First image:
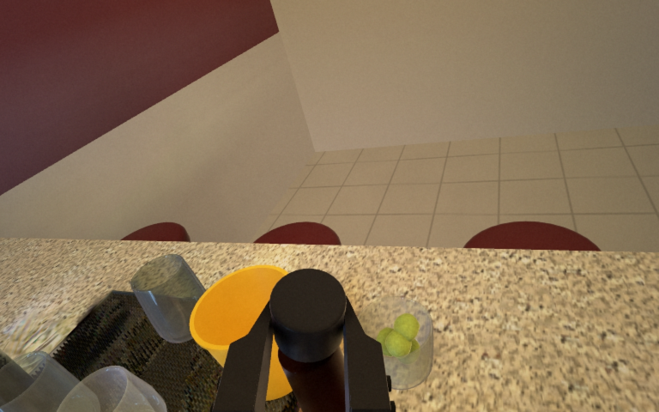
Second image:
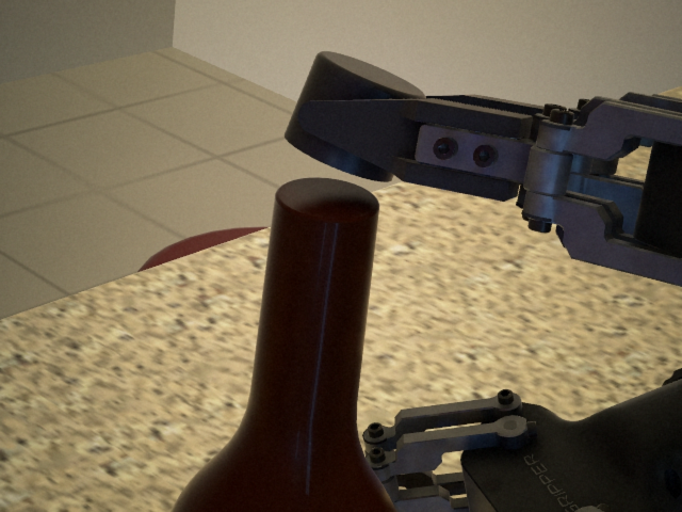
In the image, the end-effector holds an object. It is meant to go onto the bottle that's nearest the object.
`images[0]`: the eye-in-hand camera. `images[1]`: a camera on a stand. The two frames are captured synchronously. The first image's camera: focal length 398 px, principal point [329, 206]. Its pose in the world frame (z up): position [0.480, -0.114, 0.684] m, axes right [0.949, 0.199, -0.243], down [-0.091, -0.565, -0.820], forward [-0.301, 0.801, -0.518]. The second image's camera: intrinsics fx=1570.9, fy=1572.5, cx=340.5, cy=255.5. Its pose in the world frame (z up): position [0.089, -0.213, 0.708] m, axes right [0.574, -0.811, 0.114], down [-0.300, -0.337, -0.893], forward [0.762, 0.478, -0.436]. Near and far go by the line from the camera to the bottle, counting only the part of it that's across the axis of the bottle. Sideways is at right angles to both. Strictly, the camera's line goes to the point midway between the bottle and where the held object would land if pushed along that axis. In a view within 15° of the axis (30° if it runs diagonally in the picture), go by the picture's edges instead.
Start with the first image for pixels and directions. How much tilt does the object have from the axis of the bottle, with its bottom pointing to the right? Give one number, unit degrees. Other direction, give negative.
-10
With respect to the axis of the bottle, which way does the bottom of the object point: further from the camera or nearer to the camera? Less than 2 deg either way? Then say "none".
Further
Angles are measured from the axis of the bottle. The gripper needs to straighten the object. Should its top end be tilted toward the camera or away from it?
away
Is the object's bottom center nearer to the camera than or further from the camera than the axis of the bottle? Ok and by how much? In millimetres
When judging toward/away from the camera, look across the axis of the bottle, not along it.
Nearer, 1.5 mm
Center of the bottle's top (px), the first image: [306, 345]
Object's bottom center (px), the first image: [308, 328]
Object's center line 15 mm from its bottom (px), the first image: [308, 309]
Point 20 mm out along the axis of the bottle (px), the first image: [293, 315]
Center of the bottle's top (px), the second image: [327, 197]
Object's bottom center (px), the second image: [338, 156]
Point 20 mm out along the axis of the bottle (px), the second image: [336, 127]
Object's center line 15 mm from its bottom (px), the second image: [360, 104]
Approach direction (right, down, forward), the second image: [-0.11, 0.89, 0.44]
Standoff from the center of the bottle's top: 10.4 mm
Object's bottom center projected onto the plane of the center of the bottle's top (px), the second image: [334, 192]
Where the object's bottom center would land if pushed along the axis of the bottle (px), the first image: [315, 343]
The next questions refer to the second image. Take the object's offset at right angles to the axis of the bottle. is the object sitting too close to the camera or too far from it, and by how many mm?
too far from the camera, 3.8 mm
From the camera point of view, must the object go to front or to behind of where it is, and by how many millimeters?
To front, 3.8 mm
